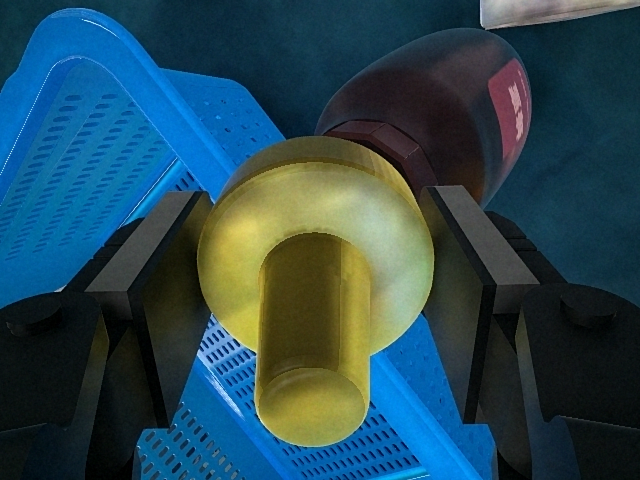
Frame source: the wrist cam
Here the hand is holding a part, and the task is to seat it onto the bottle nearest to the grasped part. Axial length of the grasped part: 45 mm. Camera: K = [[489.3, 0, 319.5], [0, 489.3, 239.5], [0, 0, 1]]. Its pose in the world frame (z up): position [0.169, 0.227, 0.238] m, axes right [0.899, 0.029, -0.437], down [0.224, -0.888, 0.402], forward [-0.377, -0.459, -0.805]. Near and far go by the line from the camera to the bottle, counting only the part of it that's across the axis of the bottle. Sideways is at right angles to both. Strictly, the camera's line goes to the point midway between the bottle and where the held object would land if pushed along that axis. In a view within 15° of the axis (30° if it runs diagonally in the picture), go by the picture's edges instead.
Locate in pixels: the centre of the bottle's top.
[350, 206]

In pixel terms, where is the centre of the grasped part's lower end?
[316, 237]

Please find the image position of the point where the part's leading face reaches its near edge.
[386, 160]

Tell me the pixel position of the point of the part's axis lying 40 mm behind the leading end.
[312, 381]

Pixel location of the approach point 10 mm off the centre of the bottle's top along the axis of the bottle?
[331, 223]

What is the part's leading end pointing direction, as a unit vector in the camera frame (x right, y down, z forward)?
[0.01, -0.44, 0.90]

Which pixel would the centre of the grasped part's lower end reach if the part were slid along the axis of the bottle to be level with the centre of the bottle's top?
[351, 206]

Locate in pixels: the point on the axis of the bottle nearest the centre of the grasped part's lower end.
[315, 237]

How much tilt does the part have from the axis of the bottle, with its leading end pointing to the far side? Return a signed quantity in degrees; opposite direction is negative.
18

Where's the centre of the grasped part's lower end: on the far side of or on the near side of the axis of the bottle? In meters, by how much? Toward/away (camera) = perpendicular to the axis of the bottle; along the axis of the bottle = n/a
near side, 0.0003 m

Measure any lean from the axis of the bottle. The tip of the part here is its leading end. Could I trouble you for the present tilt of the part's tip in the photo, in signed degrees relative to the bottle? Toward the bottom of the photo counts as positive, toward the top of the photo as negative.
-18°

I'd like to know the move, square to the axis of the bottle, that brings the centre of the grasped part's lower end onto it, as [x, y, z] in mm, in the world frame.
[-0.3, -0.1, 0.0]

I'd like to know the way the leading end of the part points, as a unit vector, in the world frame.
[-0.43, -0.02, -0.90]
